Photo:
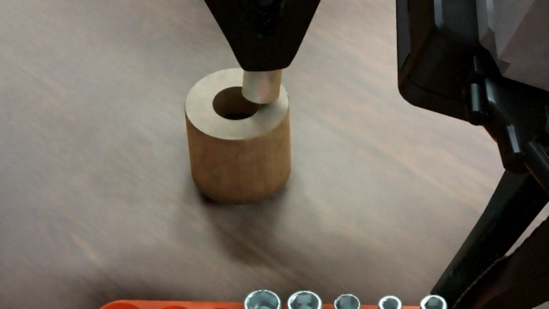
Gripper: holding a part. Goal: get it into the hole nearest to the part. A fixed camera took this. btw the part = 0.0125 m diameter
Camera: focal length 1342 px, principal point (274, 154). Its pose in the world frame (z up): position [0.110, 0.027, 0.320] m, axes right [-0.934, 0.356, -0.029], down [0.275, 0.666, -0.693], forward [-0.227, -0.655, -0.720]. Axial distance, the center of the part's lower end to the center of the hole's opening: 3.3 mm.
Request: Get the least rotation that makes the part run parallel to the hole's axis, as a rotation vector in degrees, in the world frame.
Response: [-9, 11, 0]

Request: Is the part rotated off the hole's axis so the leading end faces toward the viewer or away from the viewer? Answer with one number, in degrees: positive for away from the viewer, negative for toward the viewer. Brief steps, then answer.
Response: If it were straight, the part would be seen about 46° from end-on
It's seen about 59° from end-on
Its rear end leans 59 - 46 = 13° away from the viewer, so its leading end points toward the viewer
Answer: -13

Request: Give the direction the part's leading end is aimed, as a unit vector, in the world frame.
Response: [0.19, 0.16, -0.97]

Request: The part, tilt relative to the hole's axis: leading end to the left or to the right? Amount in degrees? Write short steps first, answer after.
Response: Leading end at (260, 94)
10 mm back along its center line: (263, 68)
If it were straight, that would be at (259, 72)
The difference has a component of 4.2 px to the right
At about 3.09 px/mm, that's 4.2 / 3.09 = 1.4 mm
Its rear end leans asin(1.4 / 10) = 8° that way, so its leading end points to the left
Answer: Left, 8 degrees

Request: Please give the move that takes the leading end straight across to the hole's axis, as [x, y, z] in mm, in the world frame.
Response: [7.5, -2.6, 0.0]

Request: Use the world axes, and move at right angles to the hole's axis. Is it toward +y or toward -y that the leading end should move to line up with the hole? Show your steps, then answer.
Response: Move to the right ≈ -7.9 mm, along [-0.95, 0.30, 0.00]
Move away from the viewer ≈ 0.2 mm, along [-0.30, -0.95, 0.00]
y: -7.9 × 0.3 + 0.2 × -0.95 = -2.6 mm
Answer: -y
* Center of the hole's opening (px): (236, 102)
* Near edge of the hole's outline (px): (237, 120)
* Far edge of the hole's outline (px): (235, 86)
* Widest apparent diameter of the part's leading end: 38 px
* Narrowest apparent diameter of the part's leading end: 19 px
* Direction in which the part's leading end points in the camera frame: [-0.10, 0.83, 0.55]
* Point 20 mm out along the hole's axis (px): (233, 57)
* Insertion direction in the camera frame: [0.03, 0.69, 0.72]
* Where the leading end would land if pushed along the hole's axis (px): (260, 102)
